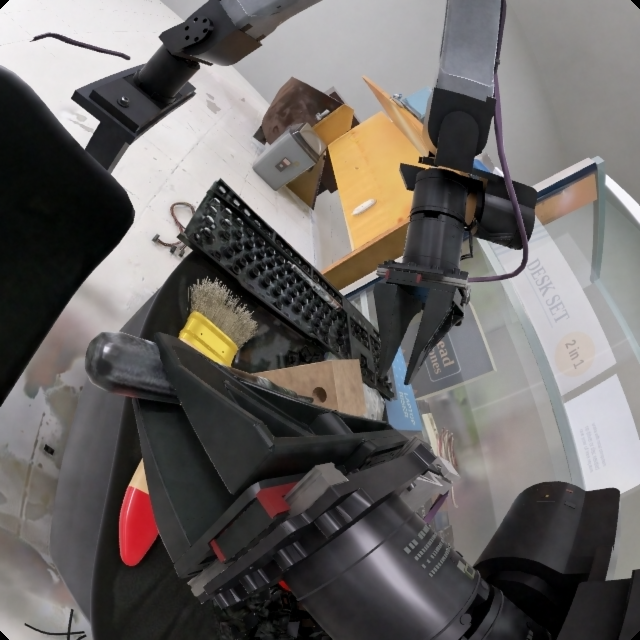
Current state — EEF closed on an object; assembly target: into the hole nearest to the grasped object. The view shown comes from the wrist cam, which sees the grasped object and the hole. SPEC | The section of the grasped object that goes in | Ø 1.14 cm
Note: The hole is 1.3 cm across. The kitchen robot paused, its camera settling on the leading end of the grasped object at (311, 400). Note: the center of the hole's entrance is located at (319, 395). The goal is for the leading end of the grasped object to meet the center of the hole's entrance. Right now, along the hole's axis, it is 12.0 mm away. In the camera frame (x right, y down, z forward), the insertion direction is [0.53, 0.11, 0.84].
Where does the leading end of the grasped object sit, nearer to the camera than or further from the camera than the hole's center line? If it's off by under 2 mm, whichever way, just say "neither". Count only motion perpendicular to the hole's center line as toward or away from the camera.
neither

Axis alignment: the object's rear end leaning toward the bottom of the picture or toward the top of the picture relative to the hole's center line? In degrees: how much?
10° up

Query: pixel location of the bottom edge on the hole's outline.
(321, 403)

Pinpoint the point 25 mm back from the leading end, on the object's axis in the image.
(290, 397)

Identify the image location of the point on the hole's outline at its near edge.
(326, 393)

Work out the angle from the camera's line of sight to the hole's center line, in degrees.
33

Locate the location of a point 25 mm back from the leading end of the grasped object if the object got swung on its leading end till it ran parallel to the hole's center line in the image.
(289, 404)

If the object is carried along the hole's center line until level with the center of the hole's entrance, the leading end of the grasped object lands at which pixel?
(320, 398)
